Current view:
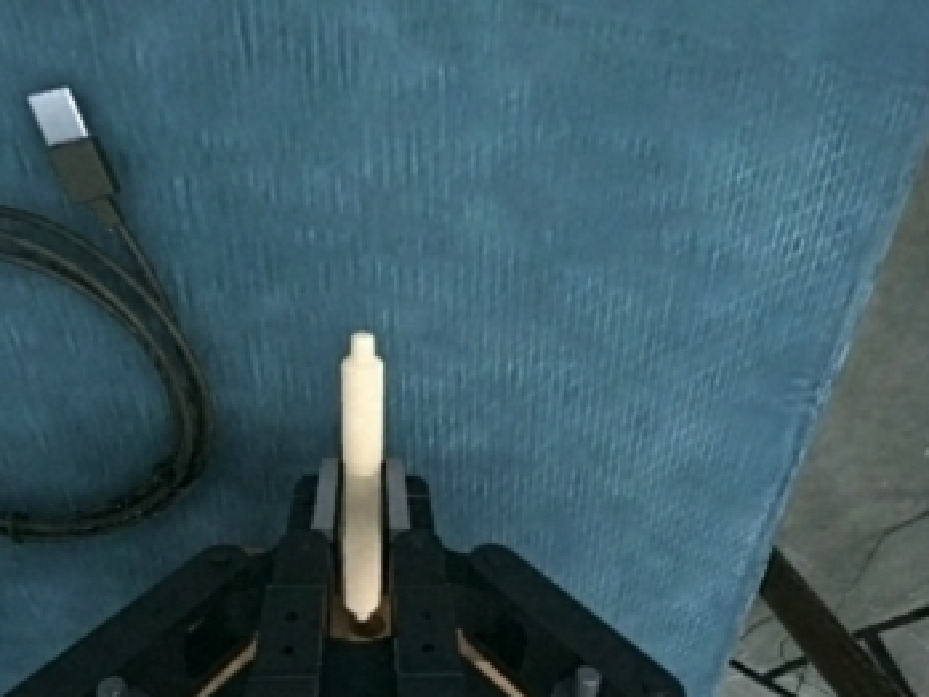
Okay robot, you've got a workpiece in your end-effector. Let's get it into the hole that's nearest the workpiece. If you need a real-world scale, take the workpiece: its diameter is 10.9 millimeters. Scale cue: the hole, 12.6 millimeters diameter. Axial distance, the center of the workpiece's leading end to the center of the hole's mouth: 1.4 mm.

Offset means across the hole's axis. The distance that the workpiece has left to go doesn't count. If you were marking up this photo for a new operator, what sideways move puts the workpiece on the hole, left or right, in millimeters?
Right, 1.8 mm
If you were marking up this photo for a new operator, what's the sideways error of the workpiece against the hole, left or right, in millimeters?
Left, 1.8 mm
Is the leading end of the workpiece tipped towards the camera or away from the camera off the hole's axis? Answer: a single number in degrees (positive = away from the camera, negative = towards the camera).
2
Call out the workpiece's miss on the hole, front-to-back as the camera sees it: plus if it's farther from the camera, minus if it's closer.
+2.4 mm
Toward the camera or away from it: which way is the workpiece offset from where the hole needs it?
Away
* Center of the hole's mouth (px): (367, 625)
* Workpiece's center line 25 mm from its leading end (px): (362, 558)
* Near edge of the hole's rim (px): (366, 638)
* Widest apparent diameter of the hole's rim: 38 px
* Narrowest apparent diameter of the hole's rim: 26 px
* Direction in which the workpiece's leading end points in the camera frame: [-0.07, 0.84, 0.54]
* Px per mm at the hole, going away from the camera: 2.0
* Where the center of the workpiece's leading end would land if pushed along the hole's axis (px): (362, 620)
